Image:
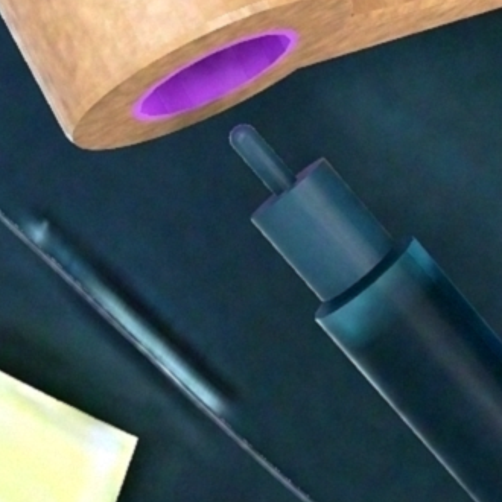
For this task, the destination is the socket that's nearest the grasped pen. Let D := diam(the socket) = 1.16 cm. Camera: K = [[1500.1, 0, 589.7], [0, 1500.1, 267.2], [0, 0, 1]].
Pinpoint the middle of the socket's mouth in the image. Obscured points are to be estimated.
[216, 75]

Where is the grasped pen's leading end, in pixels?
[234, 127]

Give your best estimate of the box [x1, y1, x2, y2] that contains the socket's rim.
[140, 34, 290, 115]

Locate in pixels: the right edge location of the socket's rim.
[290, 39]

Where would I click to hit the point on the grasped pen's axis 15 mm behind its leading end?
[372, 287]

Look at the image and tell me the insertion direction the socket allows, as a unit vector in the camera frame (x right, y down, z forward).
[-0.48, -0.88, 0.02]

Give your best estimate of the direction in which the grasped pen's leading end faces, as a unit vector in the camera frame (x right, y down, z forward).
[-0.61, -0.75, -0.26]

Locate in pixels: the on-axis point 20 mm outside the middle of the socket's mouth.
[349, 322]

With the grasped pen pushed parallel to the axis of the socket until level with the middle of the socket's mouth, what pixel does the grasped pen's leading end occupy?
[205, 73]

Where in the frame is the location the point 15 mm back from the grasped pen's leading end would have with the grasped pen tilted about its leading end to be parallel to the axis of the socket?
[336, 316]

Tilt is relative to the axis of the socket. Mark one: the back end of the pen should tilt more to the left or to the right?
left

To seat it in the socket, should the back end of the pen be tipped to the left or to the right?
left

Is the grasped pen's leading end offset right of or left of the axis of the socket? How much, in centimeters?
0.06 cm left

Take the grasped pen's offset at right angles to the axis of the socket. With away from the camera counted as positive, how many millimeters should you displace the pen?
2.0 mm

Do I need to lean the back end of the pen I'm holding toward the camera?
Yes.

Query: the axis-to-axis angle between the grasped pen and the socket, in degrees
19
